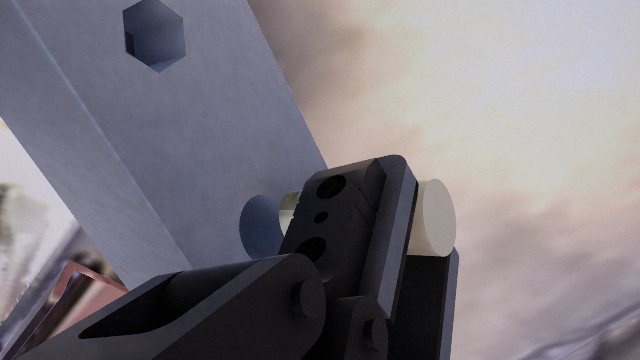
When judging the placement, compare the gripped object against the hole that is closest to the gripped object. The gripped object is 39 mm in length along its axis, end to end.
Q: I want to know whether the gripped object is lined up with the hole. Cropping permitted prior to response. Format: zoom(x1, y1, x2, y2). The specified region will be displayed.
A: zoom(160, 40, 480, 360)
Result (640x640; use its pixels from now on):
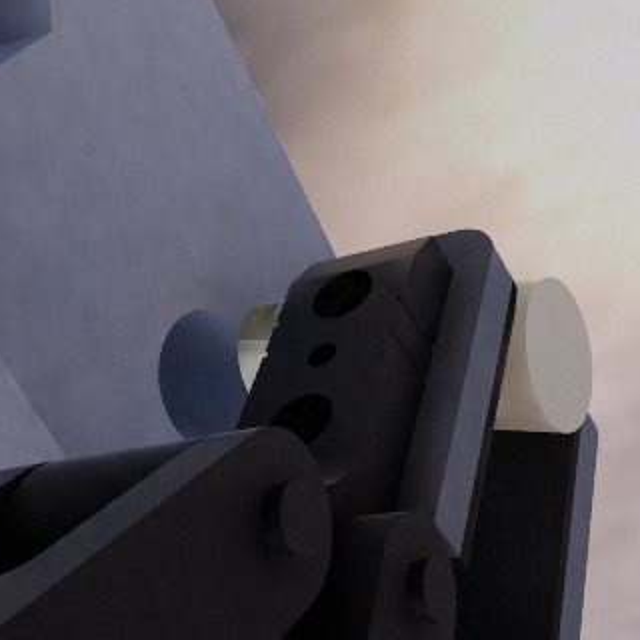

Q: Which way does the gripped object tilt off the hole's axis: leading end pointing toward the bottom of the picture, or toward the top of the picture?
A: Down

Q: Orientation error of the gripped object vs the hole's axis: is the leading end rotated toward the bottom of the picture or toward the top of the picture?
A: Down
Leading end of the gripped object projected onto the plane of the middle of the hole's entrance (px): [217, 357]
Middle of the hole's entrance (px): [215, 381]

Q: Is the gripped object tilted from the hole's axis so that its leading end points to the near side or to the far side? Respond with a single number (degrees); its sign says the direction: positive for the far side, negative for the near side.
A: -7

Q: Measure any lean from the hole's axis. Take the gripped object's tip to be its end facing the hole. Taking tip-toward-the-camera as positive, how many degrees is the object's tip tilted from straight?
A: 7 degrees
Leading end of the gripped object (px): [274, 360]

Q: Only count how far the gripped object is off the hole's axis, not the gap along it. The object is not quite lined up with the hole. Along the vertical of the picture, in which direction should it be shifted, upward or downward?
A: Downward

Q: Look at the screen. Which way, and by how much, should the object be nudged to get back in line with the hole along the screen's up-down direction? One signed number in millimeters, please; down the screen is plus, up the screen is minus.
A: +3.3 mm
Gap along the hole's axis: 11.0 mm
